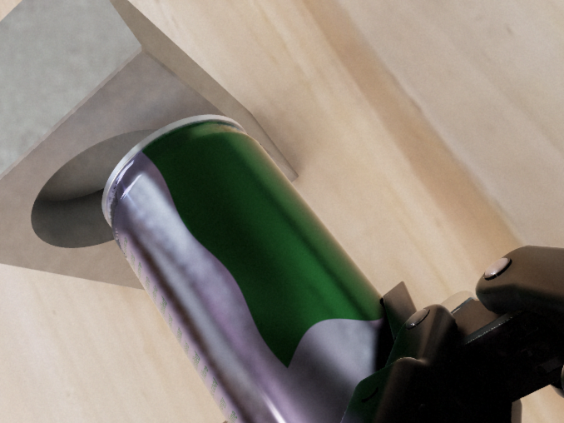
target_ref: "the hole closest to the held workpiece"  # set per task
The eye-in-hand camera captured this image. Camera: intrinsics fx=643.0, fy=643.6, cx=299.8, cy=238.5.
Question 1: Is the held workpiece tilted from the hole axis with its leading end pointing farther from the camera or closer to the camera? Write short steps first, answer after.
If it were straight, the held workpiece would be seen about 60° from end-on
It's seen about 56° from end-on
Its rear end leans 60 - 56 = 4° closer to the camera, so its leading end points farther from the camera
=> farther

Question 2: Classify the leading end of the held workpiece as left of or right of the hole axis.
right

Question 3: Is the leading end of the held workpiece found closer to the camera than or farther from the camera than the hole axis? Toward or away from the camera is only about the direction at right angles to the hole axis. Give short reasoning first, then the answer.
Leading end at [178, 177], hole at [117, 192]
Gap along the axis ≈ 12.6 mm
Pushed straight in, it lands at [159, 148]
Its miss has a component of 15.8 px closer to the camera
Scale that way ≈ 1.71 px/mm
Offset = 15.8 / 1.71 = 9.2 mm
=> closer

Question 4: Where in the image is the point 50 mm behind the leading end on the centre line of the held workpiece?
[265, 300]

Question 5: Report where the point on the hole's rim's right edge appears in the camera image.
[191, 147]

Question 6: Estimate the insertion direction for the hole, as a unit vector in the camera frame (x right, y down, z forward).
[-0.56, -0.76, 0.33]

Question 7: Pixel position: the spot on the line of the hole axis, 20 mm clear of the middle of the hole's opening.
[146, 239]

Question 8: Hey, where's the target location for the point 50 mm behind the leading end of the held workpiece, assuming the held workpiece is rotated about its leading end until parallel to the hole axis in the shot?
[265, 306]
